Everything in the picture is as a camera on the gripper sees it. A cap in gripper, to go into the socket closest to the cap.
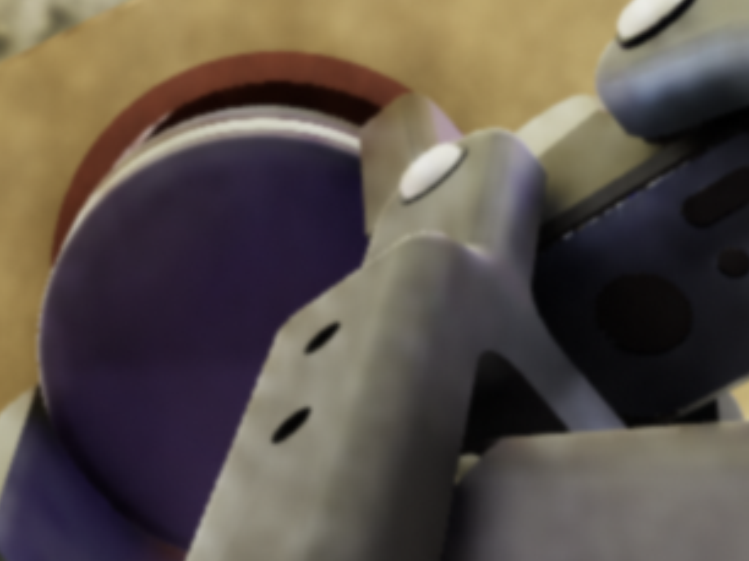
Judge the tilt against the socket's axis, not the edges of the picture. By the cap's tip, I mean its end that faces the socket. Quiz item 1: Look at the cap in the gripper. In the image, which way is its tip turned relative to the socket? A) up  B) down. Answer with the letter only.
A
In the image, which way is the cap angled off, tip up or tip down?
Tip up
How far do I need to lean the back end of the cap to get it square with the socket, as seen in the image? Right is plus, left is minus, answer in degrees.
-8°
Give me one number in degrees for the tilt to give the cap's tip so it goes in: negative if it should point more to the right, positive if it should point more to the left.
-8°
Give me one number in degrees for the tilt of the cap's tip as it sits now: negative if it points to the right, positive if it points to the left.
+8°
